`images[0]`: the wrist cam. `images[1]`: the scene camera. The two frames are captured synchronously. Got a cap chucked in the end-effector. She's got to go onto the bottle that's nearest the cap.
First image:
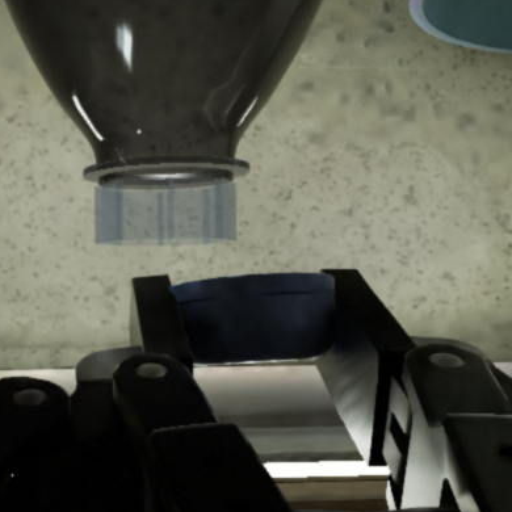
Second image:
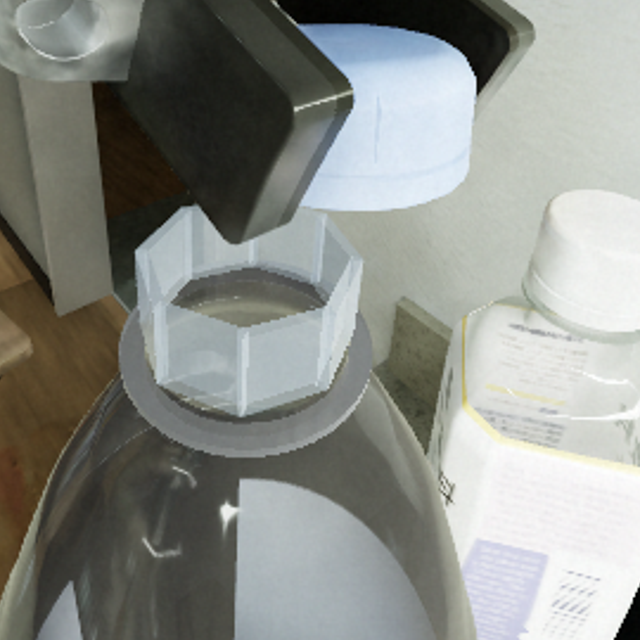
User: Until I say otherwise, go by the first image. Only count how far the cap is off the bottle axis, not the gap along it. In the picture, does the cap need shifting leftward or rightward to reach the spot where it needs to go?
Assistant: It needs shifting leftward.
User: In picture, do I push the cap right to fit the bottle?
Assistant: No
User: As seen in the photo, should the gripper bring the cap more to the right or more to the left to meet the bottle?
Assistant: It should bring it more to the left.
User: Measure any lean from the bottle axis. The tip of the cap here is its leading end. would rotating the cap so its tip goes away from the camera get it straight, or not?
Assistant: no
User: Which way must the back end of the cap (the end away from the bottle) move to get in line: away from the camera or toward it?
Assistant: Away from the camera
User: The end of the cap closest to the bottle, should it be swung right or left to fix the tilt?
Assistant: It should be swung right.
